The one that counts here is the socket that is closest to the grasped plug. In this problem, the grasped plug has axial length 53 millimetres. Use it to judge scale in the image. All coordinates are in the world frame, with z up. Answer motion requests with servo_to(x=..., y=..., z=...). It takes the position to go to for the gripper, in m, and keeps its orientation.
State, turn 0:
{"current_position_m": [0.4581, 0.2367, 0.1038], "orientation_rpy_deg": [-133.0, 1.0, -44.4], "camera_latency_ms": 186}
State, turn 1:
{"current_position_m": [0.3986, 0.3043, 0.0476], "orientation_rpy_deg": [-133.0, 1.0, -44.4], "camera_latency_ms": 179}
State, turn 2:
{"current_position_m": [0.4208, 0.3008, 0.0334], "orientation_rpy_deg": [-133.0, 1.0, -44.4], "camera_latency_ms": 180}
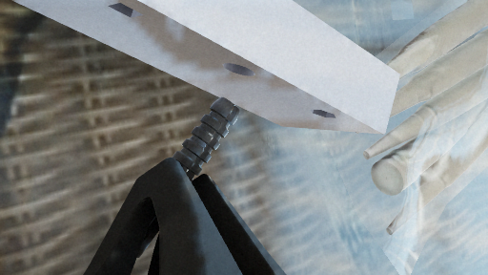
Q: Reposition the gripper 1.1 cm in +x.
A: servo_to(x=0.4318, y=0.3008, z=0.0334)
